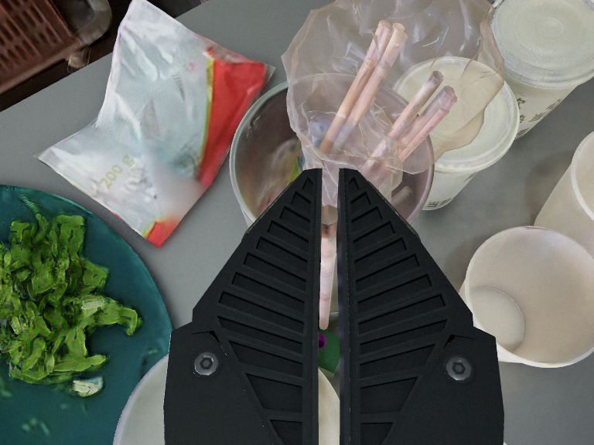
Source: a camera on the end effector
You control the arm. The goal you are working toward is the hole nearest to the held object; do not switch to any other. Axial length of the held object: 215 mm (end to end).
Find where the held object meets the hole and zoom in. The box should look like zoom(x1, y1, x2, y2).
zoom(270, 280, 370, 380)
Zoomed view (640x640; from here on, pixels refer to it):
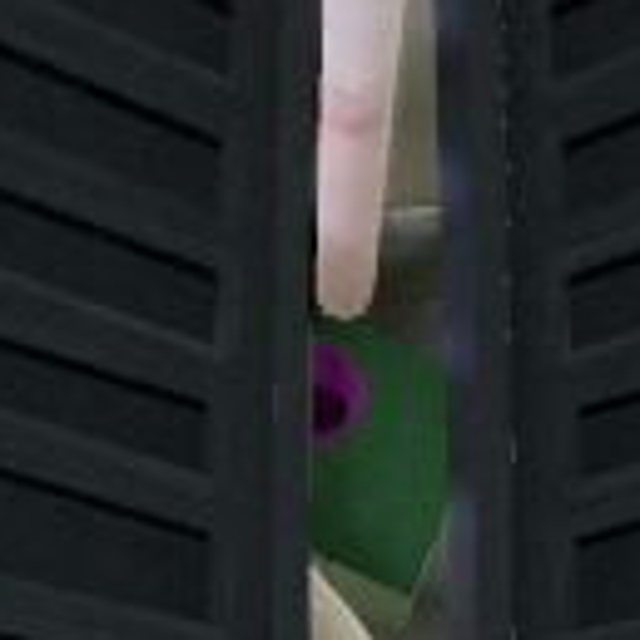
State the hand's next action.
Swing the held object's rear end 2° toward the top of the picture, pivoting on its lower end. Shift the held object 3.5 mm to the left and 8.8 mm toward the bottom of the picture. Then slide it straight in.
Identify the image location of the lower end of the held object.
(344, 292)
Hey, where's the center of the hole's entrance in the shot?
(310, 390)
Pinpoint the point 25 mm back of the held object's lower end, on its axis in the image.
(345, 256)
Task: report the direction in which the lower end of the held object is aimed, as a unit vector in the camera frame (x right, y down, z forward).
[0.04, 0.31, 0.95]
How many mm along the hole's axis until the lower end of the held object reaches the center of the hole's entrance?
Hard to tell from nearly end-on: roughly 0 to 28 mm. A look from the side would settle it.
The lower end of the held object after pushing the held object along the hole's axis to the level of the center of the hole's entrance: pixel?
(343, 302)
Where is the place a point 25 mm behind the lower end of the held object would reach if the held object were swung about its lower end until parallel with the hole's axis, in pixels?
(344, 245)
